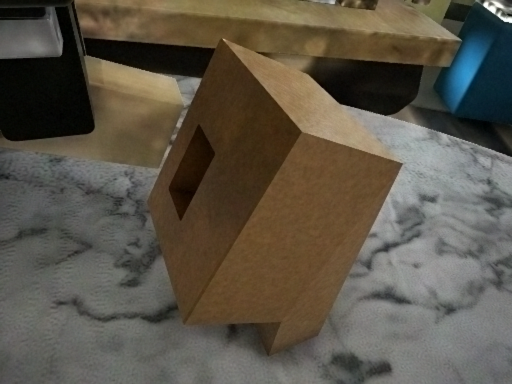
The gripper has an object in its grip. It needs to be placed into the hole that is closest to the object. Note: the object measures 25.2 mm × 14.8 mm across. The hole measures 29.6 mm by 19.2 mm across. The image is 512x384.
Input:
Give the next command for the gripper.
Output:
Swing the object's rear end 3 deg toward the top of the picture and 3 deg nearer to the camera, pivoting on its leading end. Roll it 7 deg anticlockwise, as seen from its rear end. Shift the object 13.7 mm toward the bottom of the picture and 8.5 mm further from the camera. Then push it straight in.
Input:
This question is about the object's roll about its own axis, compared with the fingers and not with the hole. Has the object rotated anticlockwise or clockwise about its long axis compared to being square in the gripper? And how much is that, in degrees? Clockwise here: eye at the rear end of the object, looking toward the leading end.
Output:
2 deg anticlockwise
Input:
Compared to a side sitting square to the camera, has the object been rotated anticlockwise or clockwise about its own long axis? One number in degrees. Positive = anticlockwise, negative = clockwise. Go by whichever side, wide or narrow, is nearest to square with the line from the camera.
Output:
-33
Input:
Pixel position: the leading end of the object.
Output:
[167, 124]
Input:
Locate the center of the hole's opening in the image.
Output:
[189, 172]
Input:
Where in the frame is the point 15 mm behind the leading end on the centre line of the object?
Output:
[118, 115]
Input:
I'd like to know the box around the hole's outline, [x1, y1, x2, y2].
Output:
[168, 123, 215, 221]
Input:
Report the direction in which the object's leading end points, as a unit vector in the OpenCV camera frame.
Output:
[0.85, 0.11, 0.52]
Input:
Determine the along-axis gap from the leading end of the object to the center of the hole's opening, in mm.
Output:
15.0
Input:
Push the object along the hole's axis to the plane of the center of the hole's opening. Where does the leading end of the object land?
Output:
[209, 135]
